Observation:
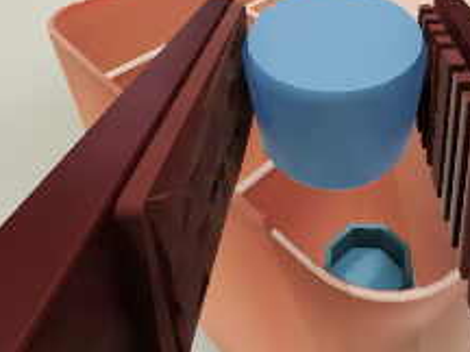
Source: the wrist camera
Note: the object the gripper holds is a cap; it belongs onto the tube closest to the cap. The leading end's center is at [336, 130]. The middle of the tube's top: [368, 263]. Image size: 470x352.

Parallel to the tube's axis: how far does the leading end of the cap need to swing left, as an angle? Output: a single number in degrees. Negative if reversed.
0

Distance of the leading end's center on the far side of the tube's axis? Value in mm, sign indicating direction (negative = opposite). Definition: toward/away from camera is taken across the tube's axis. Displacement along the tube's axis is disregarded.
-0.7
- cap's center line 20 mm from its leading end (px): [335, 37]
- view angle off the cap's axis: 43°
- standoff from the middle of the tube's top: 41.0 mm
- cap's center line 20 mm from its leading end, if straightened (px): [336, 35]
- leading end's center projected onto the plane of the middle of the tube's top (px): [336, 264]
